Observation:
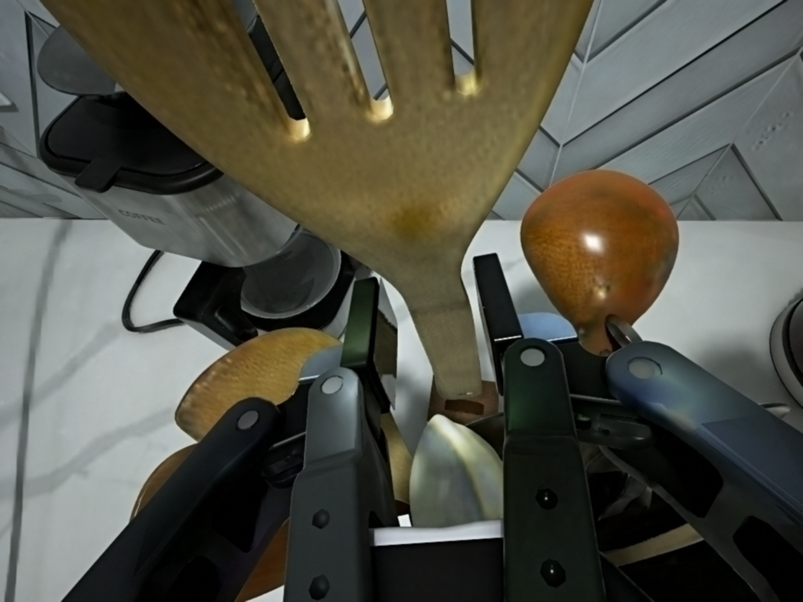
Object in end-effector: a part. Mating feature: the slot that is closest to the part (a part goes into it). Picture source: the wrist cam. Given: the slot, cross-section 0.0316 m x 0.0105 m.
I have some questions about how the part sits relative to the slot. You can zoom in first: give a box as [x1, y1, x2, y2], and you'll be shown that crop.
[390, 300, 540, 450]
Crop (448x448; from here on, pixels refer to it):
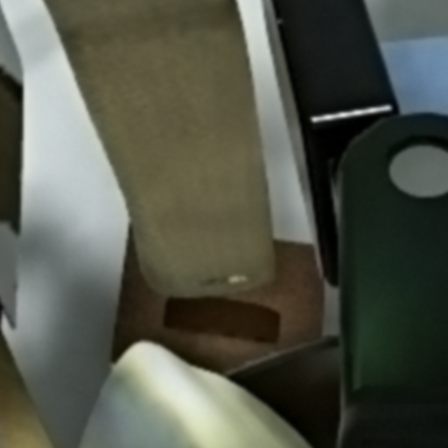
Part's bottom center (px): (217, 282)
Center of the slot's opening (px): (221, 317)
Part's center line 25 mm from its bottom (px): (210, 261)
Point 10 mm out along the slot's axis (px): (222, 307)
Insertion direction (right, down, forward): [0.12, 0.48, 0.87]
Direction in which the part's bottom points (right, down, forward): [0.20, 0.40, 0.90]
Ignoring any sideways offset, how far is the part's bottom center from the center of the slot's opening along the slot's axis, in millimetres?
Unclear from nearly end-on: roughly 29 to 64 mm. A side view would settle it.
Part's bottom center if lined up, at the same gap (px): (226, 260)
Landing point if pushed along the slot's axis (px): (213, 336)
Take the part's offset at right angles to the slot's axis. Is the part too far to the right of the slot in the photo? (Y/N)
N
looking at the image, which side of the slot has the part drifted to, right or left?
left
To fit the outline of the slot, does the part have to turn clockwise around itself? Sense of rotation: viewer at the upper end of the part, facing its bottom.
Yes
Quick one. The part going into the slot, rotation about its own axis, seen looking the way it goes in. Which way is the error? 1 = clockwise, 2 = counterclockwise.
2
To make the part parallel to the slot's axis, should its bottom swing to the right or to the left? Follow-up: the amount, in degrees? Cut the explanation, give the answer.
4.9 deg left
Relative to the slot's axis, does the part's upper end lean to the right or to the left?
Left
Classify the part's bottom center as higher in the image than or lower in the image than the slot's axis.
Lower
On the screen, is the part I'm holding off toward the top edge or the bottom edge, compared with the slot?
bottom
